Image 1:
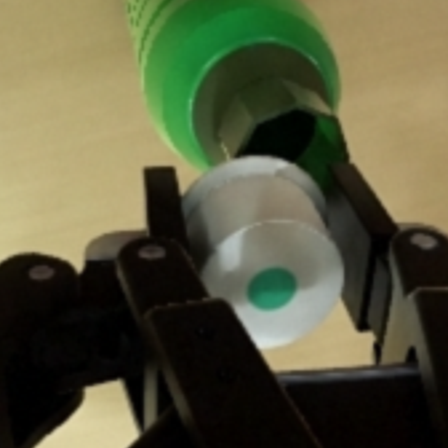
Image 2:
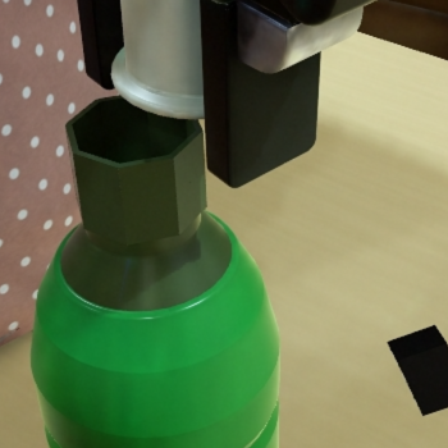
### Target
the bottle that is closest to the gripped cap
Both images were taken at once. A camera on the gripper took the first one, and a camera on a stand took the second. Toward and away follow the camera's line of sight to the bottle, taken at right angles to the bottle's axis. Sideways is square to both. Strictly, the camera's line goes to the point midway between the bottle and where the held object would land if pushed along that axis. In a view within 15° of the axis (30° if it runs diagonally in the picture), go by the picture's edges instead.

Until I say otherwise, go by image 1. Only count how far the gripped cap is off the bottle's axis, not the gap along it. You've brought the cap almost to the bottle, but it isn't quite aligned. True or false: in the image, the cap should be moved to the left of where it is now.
False

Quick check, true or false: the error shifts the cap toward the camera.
False
